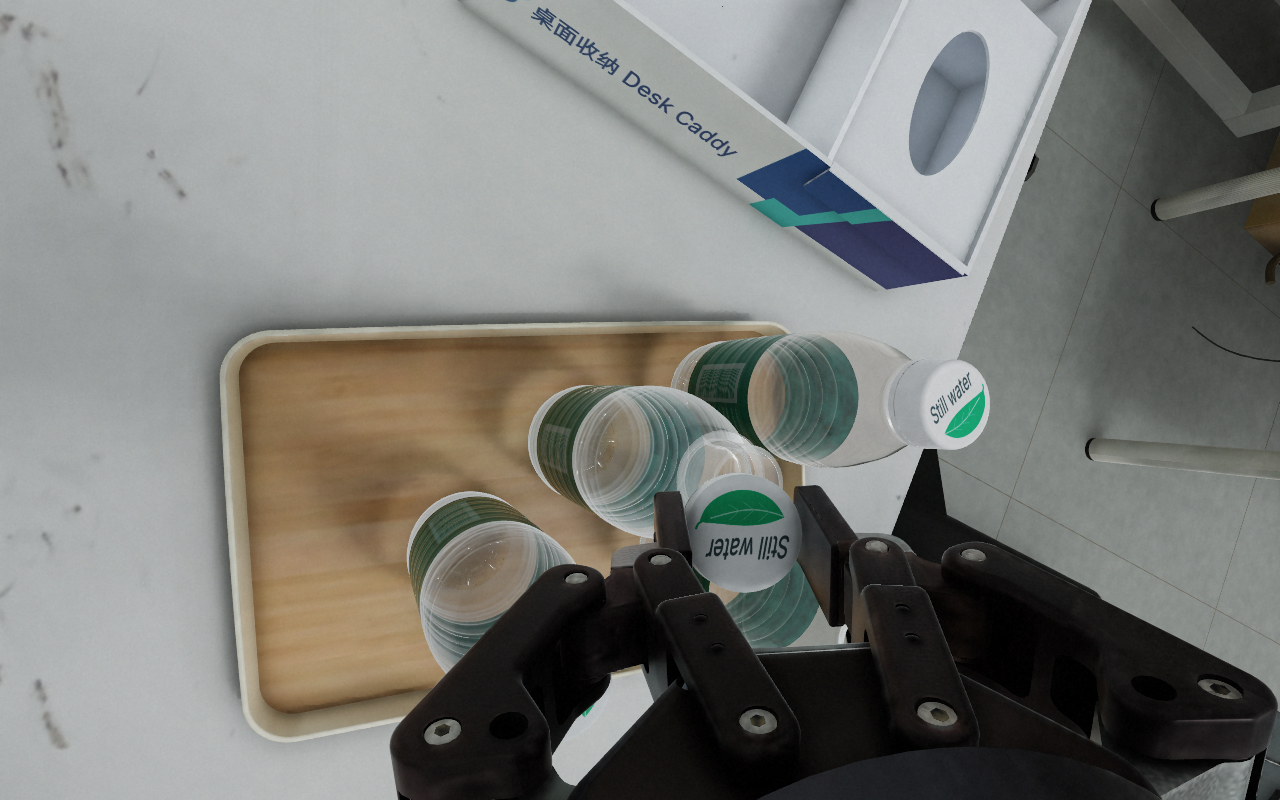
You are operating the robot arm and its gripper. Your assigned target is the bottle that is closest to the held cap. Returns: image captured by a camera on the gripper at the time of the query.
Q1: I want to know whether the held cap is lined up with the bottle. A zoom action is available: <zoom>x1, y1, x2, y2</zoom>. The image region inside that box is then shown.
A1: <zoom>560, 380, 850, 670</zoom>
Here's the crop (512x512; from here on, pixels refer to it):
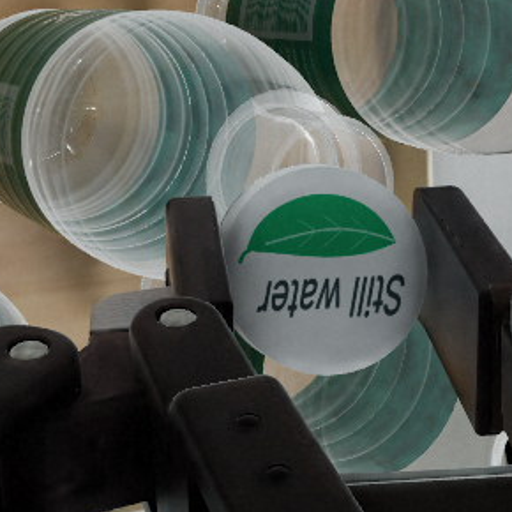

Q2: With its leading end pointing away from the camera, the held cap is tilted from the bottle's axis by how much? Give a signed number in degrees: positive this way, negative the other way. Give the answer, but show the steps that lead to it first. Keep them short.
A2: If it were straight, the held cap would be seen about 31° from end-on
It's seen about 8° from end-on
Its rear end leans 31 - 8 = 23° nearer to the camera, so its leading end points further from the camera
So: +23

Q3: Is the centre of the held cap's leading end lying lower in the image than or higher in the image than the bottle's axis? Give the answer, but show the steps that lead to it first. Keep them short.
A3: Leading end at (311, 264), bottle at (331, 187)
Gap along the axis ≈ 11.0 mm
Pushed straight on, it lands at (280, 251)
Its miss has a component of 76.9 px toward the bottom of the picture
Scale that way ≈ 5.83 px/mm
Offset = 76.9 / 5.83 = 13.2 mm
So: Lower

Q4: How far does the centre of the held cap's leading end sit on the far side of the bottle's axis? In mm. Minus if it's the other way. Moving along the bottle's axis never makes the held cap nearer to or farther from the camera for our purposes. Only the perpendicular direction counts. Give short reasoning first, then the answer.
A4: Leading end at (311, 264), bottle at (331, 187)
Gap along the axis ≈ 11.0 mm
Pushed straight on, it lands at (280, 251)
Its miss has a component of 29.8 px nearer to the camera
Scale that way ≈ 5.09 px/mm
Offset = 29.8 / 5.09 = 5.9 mm
So: -5.9

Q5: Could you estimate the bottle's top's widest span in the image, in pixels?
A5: 148 px

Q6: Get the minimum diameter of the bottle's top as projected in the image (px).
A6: 127 px

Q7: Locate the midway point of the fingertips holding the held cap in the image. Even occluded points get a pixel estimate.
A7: (313, 251)

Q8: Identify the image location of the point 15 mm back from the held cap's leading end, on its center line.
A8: (325, 269)

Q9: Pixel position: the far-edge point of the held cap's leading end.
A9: (407, 295)

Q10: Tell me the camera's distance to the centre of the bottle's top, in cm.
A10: 22.7 cm

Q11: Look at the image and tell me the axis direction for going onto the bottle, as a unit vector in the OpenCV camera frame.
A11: [-0.36, -0.03, 0.93]

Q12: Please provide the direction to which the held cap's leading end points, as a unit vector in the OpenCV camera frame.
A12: [0.00, 0.12, 0.99]
